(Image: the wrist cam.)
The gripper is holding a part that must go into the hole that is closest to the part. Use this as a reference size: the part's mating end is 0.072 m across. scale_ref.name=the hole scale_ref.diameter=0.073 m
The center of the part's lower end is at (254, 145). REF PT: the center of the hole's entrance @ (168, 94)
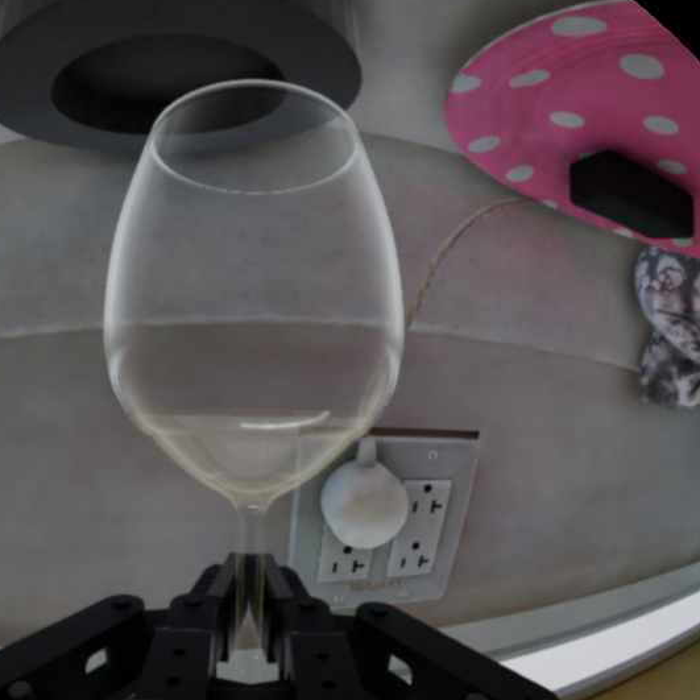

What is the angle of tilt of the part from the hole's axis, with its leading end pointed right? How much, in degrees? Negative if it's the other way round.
1
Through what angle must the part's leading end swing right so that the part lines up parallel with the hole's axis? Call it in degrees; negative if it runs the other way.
-1
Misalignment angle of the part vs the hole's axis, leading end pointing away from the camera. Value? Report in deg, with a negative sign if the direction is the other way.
15
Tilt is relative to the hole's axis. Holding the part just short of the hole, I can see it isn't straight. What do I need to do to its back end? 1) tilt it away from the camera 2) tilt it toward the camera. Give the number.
1
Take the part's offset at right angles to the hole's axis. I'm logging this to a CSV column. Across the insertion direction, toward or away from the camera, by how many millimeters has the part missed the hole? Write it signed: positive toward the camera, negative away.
-4.9
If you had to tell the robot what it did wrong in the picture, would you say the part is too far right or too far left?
I'd say it's too far right.
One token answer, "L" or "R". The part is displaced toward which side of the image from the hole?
R
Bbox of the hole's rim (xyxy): [50, 33, 287, 135]
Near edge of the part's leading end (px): (266, 79)
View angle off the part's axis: 53°
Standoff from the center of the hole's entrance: 17.9 mm
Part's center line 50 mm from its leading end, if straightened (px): (254, 290)
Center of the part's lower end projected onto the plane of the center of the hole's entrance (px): (254, 100)
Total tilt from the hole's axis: 15°
